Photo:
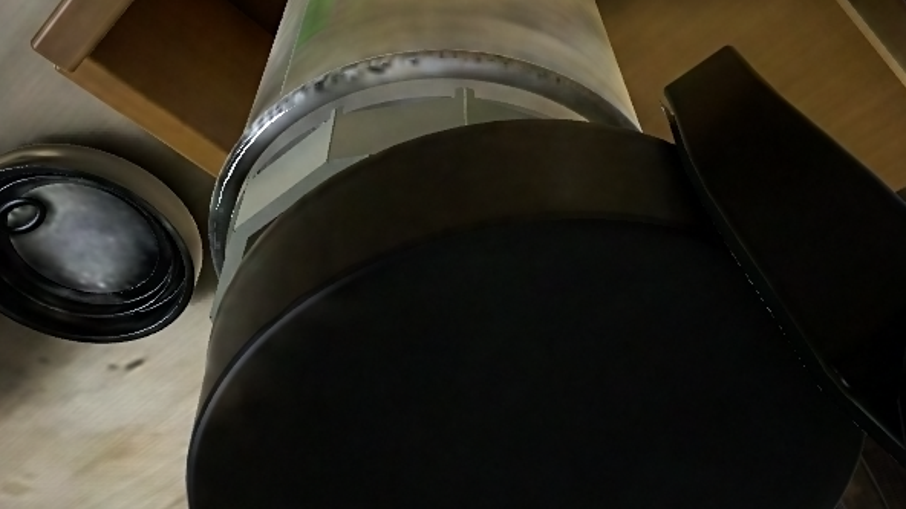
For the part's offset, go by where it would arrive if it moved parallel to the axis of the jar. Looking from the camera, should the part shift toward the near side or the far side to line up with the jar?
Far side

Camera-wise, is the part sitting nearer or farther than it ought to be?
nearer

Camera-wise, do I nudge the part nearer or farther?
farther

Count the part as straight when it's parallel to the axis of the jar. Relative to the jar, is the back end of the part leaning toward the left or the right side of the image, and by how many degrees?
Toward the right side, 6 degrees

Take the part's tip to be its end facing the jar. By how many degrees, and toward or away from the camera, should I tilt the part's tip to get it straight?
5 degrees, toward the camera.

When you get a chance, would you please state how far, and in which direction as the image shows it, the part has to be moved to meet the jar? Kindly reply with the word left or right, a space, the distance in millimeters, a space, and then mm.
left 5.7 mm

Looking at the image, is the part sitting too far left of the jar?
No
